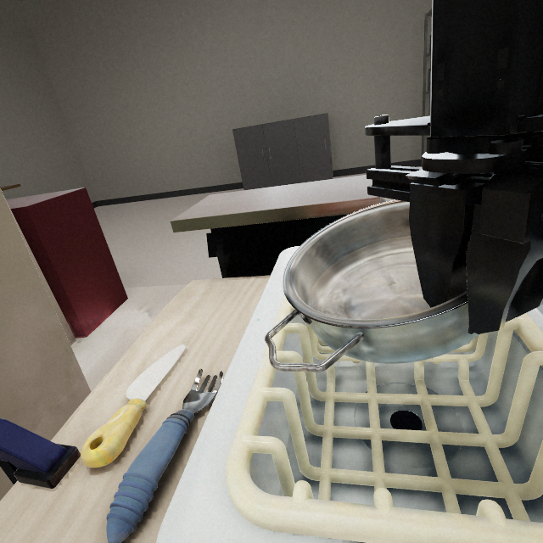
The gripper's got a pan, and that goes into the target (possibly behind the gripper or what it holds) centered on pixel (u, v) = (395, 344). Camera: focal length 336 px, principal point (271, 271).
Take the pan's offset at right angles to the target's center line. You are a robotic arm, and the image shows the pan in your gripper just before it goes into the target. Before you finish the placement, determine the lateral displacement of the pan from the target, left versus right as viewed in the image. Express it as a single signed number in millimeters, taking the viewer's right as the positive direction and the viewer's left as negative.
+0.8 mm

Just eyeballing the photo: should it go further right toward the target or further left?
It should go further left.

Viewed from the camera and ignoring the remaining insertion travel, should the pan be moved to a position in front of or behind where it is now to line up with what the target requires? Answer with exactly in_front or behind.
in_front

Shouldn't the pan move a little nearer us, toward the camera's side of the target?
Yes

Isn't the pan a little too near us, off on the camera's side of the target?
No

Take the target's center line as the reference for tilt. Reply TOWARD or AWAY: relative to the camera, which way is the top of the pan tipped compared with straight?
TOWARD

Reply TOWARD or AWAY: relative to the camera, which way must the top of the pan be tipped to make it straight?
AWAY

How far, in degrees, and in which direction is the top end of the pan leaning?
11° to the left

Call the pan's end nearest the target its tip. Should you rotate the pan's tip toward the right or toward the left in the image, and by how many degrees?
Toward the left, 11°

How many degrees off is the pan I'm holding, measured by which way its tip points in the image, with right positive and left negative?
11°
